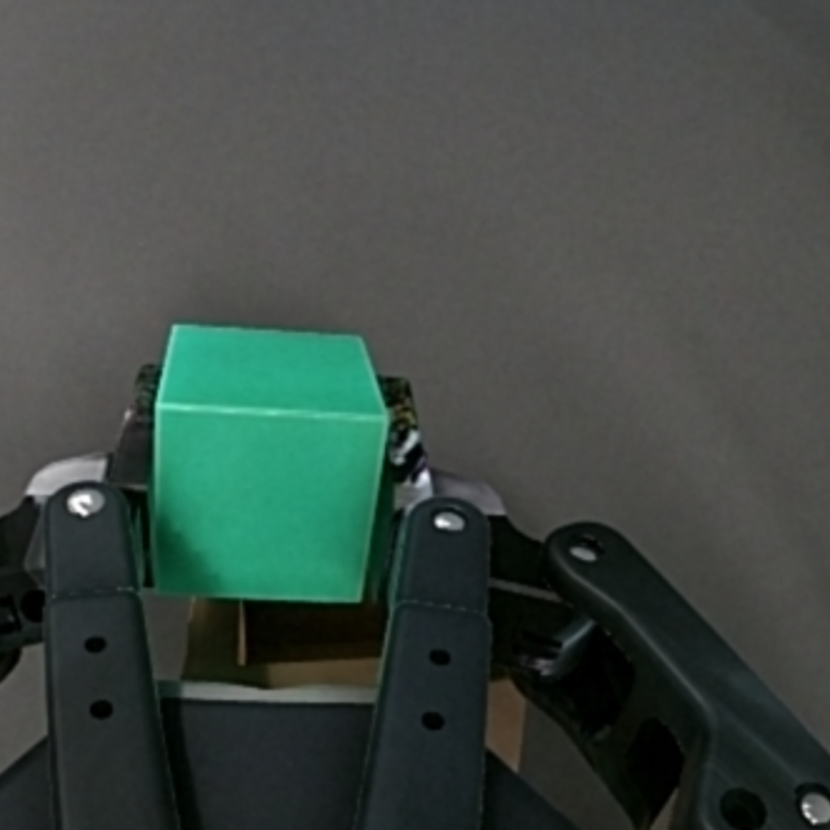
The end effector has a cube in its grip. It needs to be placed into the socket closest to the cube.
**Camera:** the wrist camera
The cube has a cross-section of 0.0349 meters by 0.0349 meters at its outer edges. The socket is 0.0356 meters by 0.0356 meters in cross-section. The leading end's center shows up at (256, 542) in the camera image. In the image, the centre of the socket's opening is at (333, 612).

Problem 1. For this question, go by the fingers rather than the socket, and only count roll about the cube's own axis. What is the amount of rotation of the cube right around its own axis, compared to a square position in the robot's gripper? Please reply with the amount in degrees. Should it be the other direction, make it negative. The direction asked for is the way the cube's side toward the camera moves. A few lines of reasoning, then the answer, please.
Across its leading end, its midline runs from (161, 537) to (350, 546)
Square in the fingers, that would run from (161, 535) to (350, 547)
So it's rolled about 2° right
=> 2

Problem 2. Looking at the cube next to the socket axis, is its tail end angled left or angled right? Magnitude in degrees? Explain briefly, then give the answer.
Leading end at (256, 542)
30 mm back along its center line: (268, 393)
If it were straight, that would be at (249, 382)
The difference has a component of 19.9 px right
At about 5.87 px/mm, that's 19.9 / 5.87 = 3.4 mm
Its tail end leans asin(3.4 / 30) = 7° that way, so its leading end points left
=> right, 7 degrees

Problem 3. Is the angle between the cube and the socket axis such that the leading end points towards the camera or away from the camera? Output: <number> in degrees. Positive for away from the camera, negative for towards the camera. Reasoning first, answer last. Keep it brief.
If it were straight, the cube would be seen about 67° from end-on
It's seen about 56° from end-on
Its tail end leans 67 - 56 = 11° towards the camera, so its leading end points away from the camera
=> 11
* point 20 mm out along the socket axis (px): (332, 514)
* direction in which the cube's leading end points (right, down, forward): [-0.10, 0.89, 0.44]
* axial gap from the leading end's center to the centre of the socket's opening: 14.9 mm
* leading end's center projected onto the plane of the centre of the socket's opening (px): (260, 613)
